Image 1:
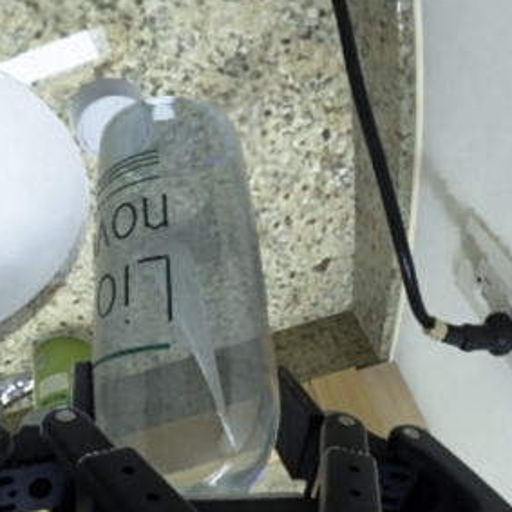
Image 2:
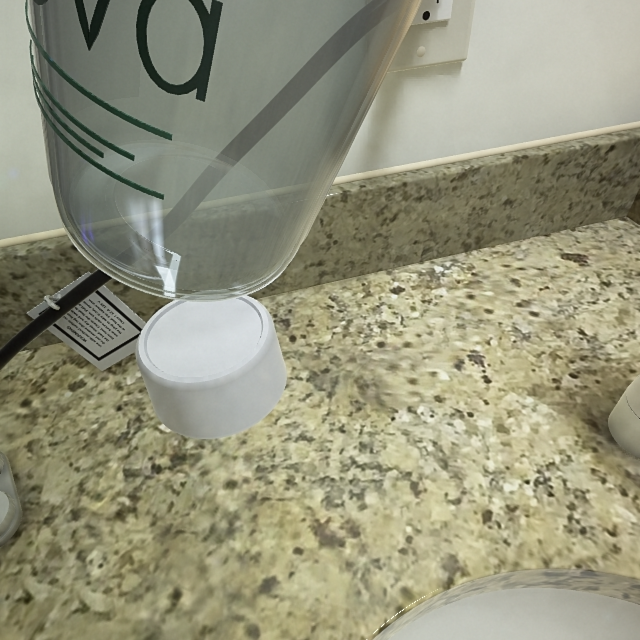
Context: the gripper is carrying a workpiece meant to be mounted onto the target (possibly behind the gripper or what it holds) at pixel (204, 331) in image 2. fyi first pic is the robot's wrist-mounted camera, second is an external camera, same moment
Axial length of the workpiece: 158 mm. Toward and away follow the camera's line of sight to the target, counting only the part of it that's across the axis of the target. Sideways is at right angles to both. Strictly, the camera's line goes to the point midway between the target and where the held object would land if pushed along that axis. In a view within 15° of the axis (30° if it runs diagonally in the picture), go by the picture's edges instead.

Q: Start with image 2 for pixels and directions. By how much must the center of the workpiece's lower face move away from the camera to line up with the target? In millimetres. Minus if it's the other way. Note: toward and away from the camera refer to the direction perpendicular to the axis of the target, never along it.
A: -18.2

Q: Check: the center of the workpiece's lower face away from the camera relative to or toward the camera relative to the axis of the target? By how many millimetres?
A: away, 18.2 mm

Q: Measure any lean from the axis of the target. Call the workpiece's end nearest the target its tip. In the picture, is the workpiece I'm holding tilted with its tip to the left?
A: Yes

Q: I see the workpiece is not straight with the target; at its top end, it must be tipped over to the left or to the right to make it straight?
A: It must be tipped to the left.

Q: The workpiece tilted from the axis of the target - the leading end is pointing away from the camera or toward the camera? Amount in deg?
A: away, 17 degrees
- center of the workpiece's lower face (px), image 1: [169, 141]
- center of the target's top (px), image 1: [115, 129]
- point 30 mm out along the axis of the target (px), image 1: [127, 160]
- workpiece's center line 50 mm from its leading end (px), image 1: [177, 248]
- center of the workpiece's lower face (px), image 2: [186, 214]
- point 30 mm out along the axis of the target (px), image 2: [171, 226]
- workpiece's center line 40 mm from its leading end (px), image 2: [217, 50]
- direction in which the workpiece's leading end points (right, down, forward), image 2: [-0.35, 0.57, 0.75]
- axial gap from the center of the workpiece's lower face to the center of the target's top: 21.5 mm
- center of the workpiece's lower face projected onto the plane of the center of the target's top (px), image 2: [205, 283]
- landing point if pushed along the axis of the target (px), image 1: [157, 120]
